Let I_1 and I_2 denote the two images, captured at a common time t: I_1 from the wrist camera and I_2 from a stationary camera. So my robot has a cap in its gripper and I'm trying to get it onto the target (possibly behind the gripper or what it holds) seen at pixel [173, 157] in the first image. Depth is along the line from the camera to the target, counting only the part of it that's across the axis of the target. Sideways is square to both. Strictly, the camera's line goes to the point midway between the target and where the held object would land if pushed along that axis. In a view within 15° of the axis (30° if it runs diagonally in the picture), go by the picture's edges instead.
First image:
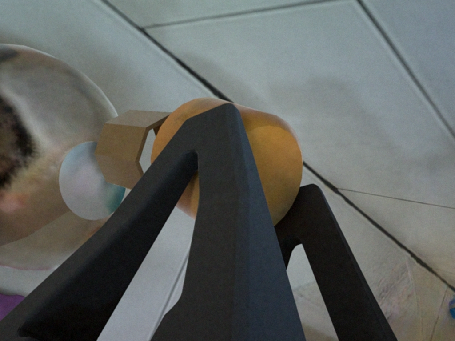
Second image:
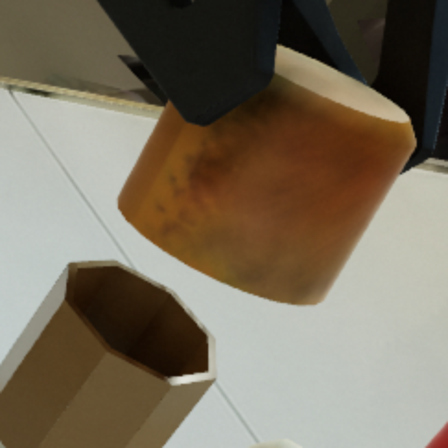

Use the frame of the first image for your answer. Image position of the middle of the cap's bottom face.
(201, 154)
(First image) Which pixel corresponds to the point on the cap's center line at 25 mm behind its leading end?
(254, 181)
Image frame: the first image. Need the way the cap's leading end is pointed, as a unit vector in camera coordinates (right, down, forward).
[-0.57, -0.30, 0.76]
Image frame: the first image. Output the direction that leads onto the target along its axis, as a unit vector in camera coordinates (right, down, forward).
[-0.68, -0.12, 0.73]
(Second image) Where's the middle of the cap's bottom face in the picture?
(221, 245)
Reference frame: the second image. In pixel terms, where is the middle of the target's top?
(142, 319)
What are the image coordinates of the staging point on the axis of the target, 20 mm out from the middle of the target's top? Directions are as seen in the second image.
(212, 222)
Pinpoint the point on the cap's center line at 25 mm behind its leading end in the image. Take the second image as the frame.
(297, 95)
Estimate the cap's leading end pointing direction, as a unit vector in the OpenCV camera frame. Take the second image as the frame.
[-0.38, 0.86, 0.33]
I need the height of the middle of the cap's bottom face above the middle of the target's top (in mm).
16.9 mm
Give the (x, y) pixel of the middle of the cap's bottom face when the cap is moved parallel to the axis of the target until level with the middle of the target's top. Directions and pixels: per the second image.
(161, 326)
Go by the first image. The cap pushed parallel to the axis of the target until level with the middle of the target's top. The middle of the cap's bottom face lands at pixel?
(167, 149)
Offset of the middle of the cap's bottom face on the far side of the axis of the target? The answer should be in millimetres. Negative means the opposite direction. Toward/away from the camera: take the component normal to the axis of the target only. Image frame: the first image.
-2.8
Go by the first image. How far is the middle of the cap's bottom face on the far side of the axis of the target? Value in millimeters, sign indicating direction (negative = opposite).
-2.8
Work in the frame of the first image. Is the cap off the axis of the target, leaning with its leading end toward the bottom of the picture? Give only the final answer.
no
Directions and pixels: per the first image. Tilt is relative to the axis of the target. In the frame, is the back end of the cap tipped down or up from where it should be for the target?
down
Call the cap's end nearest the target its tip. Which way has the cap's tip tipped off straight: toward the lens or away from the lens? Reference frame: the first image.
Away from the lens, by 4.7°.
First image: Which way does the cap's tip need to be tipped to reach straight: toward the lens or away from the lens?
Toward the lens, by 4.7°.
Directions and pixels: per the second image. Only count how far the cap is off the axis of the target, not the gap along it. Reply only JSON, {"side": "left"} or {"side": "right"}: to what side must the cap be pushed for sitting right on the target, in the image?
{"side": "left"}
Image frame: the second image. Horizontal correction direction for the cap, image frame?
left
